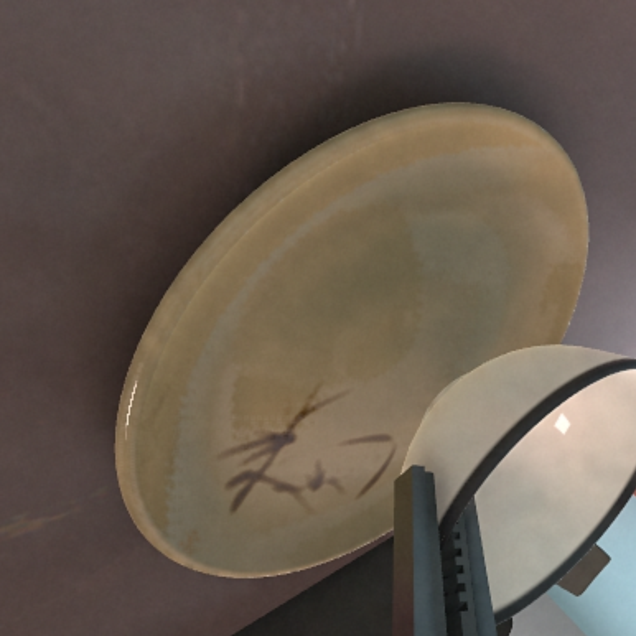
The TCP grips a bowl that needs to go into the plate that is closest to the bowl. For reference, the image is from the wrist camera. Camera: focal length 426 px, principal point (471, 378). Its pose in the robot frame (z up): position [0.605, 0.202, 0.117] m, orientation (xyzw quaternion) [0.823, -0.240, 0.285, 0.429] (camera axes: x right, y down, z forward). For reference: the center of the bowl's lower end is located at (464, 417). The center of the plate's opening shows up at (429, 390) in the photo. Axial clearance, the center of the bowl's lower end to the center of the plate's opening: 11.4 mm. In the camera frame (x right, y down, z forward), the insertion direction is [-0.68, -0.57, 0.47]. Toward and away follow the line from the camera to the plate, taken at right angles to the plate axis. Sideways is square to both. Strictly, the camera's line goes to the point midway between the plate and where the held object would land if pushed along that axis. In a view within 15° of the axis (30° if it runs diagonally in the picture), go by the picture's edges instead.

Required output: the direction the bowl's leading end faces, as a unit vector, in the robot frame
[0.05, -0.20, -0.98]

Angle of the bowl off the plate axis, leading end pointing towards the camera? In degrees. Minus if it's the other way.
-12

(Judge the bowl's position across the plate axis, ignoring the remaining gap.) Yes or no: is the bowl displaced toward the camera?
No

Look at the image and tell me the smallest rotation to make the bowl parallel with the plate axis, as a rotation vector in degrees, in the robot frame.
[11, 3, 0]

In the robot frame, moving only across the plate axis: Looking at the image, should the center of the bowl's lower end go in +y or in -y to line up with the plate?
+y
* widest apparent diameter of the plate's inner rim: 547 px
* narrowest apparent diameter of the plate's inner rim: 319 px
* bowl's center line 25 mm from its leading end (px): (501, 451)
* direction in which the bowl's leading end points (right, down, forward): [-0.60, -0.48, 0.64]
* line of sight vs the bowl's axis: 53°
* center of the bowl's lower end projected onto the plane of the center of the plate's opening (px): (447, 402)
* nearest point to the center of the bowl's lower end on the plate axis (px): (447, 406)
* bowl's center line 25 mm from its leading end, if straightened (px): (505, 455)
